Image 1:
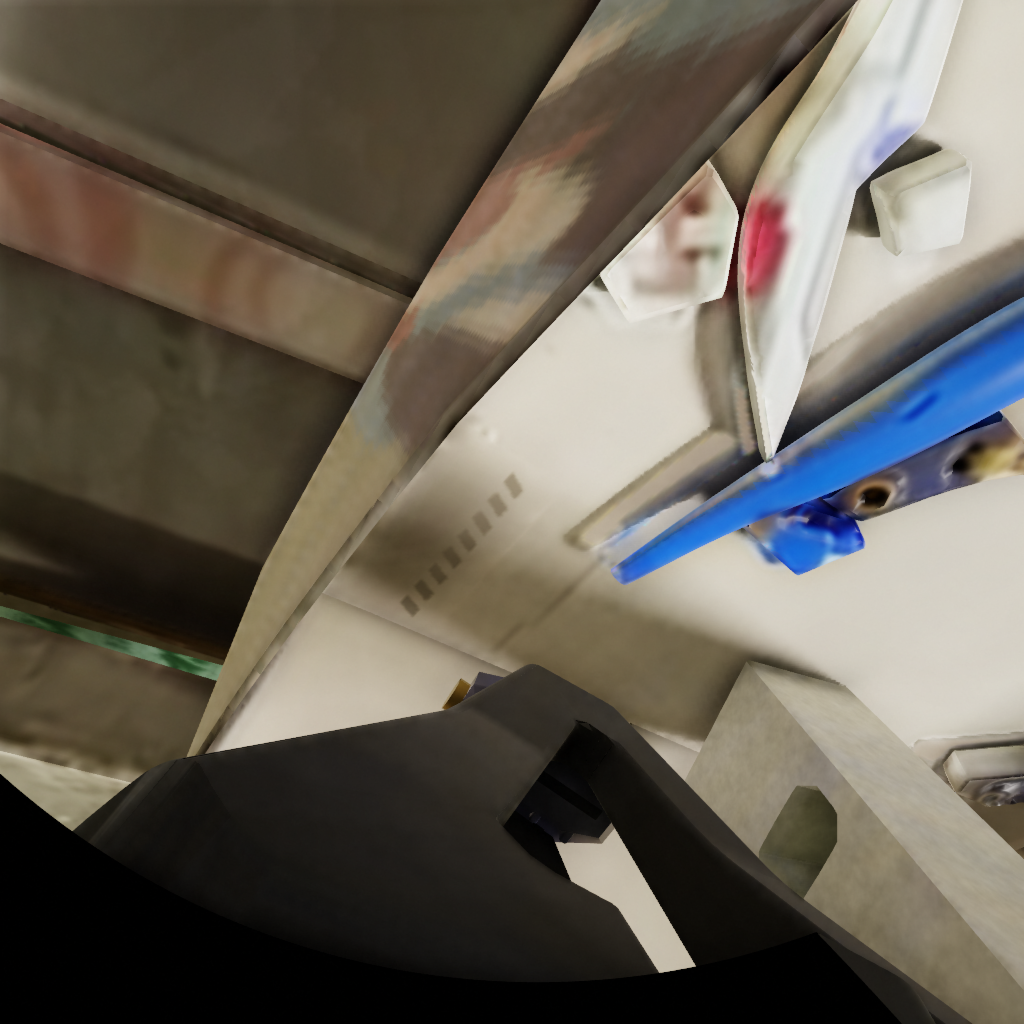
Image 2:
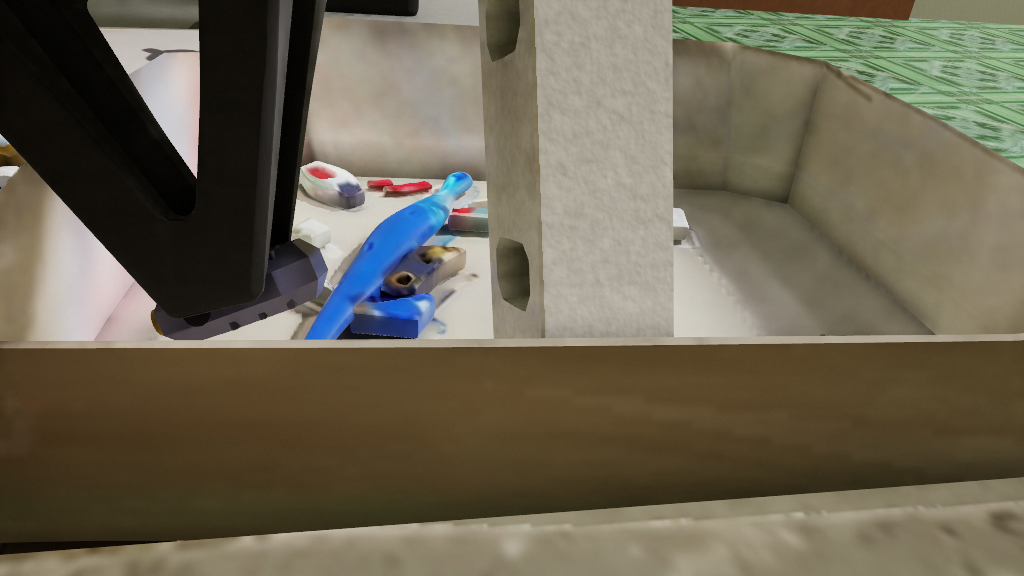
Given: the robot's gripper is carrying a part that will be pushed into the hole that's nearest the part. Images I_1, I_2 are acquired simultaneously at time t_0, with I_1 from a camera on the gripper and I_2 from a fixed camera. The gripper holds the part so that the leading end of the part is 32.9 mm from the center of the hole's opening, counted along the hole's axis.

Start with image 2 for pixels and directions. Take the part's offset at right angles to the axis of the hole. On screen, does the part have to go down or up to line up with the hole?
Down
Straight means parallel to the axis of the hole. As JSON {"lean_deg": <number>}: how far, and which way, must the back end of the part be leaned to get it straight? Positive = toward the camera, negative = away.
{"lean_deg": 15}
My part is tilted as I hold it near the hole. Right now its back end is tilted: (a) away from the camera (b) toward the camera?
a
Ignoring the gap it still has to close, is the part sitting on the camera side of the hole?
No
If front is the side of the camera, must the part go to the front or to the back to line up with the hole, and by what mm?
To the front, 2.7 mm.
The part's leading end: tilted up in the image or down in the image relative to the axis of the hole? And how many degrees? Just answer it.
Up, 16 degrees
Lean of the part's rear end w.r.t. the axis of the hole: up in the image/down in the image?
Down
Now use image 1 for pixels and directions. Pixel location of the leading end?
(622, 809)
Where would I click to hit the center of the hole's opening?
(795, 846)
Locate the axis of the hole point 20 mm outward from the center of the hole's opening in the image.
(683, 823)
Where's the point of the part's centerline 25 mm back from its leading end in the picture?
(473, 707)
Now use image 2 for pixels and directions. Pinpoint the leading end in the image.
(318, 263)
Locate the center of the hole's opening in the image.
(512, 272)
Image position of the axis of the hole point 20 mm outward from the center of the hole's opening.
(399, 282)
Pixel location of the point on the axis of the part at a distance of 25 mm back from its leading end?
(179, 315)
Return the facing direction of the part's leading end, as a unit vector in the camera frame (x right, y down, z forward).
[0.94, -0.35, 0.01]
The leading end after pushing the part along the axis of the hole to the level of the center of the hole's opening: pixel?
(505, 249)
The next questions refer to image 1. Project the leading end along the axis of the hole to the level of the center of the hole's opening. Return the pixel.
(818, 850)
